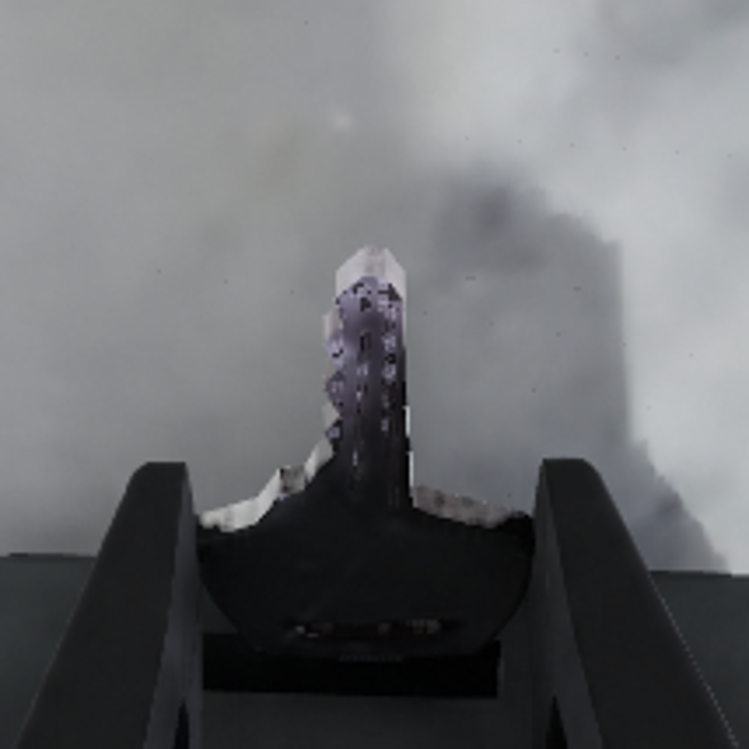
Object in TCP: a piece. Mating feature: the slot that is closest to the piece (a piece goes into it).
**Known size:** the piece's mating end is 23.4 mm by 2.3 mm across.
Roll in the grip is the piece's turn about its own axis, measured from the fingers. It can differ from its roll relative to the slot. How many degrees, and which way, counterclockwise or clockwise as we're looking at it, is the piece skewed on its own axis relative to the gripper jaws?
1.7 degrees clockwise
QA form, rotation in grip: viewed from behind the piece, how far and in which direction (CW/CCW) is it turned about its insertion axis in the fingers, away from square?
1.7° CW
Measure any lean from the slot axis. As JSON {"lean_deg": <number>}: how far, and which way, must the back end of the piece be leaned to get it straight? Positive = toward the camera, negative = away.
{"lean_deg": -17.6}
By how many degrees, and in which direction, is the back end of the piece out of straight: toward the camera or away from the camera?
17.6°, toward the camera
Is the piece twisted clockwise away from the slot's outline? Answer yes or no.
No
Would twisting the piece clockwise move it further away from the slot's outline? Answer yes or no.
No
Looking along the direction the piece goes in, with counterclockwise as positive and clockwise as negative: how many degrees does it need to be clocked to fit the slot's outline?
-1.6°
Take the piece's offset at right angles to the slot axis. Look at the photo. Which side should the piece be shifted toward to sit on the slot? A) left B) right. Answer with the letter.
A
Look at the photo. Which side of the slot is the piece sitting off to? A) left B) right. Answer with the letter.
B
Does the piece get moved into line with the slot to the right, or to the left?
left
